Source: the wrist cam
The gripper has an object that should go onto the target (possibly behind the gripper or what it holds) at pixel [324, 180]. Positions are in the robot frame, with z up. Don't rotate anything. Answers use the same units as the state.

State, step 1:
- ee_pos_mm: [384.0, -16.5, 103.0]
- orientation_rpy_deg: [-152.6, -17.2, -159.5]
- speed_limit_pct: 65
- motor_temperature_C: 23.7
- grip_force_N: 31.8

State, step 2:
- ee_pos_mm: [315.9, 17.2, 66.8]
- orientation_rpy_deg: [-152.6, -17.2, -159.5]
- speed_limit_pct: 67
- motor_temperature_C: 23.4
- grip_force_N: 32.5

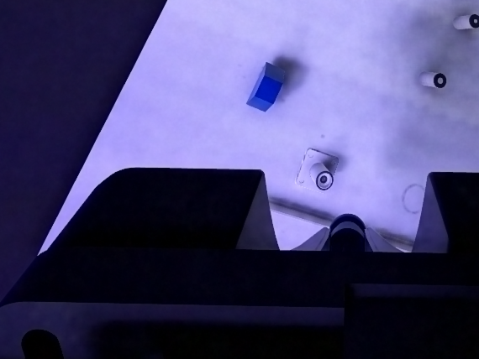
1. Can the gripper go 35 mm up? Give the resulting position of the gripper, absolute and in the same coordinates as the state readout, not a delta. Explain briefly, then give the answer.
Now at [315.9, 17.2, 66.8]
Move by [0.0, 0.0, 35.0]
x: 315.9 + 0.0 = 315.9
y: 17.2 + 0.0 = 17.2
z: 66.8 + 35.0 = 101.8
Final answer: [315.9, 17.2, 101.8]

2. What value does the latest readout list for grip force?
32.5 N

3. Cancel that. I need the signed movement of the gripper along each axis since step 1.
[-68.1, 33.7, -36.2]
